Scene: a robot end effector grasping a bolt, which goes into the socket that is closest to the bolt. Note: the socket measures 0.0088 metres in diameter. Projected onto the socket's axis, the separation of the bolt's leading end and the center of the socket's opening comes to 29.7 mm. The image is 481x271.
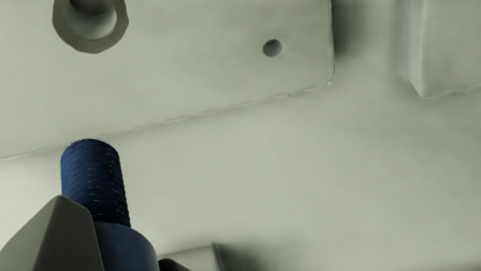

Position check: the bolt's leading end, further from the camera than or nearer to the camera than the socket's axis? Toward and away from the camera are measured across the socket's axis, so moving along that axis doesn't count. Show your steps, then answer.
Leading end at (89, 161), socket at (90, 17)
Gap along the axis ≈ 29.7 mm
Pushed straight in, it lands at (95, 53)
Its miss has a component of 35.4 px further from the camera
Scale that way ≈ 5.39 px/mm
Offset = 35.4 / 5.39 = 6.6 mm
Answer: further
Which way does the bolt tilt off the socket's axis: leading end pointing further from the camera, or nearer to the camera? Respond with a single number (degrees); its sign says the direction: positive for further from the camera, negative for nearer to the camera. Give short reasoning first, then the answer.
If it were straight, the bolt would be seen about 39° from end-on
It's seen about 35° from end-on
Its back end leans 39 - 35 = 4° nearer to the camera, so its leading end points further from the camera
Answer: 4
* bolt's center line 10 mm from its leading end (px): (94, 207)
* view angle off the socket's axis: 26°
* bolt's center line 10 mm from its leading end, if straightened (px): (87, 210)
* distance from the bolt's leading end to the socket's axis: 6.7 mm
